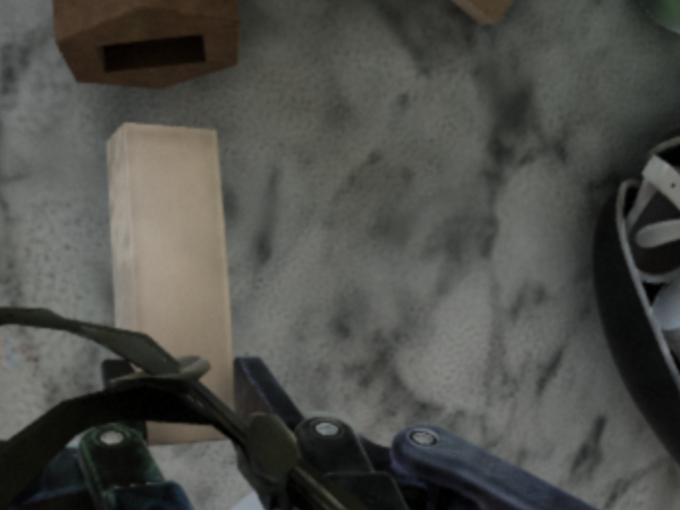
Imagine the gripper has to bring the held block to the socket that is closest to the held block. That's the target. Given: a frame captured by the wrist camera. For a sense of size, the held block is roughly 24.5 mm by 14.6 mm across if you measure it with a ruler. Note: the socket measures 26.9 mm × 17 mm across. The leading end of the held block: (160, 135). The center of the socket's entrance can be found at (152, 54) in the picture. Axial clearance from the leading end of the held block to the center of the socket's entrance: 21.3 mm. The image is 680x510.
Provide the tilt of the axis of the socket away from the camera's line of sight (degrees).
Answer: 65 degrees
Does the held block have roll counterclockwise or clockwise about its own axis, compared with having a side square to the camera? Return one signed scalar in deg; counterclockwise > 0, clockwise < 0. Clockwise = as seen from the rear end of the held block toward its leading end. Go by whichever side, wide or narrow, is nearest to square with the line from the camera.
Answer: -23
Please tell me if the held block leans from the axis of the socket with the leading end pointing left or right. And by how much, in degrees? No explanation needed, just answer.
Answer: right, 1 degree
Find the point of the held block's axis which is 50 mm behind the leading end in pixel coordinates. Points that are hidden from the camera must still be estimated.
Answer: (173, 334)
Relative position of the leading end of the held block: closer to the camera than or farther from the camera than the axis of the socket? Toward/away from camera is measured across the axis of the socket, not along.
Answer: farther
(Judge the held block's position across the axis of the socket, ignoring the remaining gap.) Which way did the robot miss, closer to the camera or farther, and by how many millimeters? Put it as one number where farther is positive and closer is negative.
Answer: +3.0 mm
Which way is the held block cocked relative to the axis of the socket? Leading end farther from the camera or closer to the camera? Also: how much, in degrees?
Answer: farther, 1 degree
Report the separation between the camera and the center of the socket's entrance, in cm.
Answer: 18.6 cm
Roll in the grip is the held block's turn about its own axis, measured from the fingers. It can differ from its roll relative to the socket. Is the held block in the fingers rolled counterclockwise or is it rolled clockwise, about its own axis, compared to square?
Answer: clockwise
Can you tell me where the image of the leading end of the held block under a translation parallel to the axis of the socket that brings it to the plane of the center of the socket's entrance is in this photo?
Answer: (152, 58)
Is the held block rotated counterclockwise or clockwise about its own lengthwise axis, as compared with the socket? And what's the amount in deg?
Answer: clockwise, 26 degrees
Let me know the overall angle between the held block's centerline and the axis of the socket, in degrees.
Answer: 2 degrees
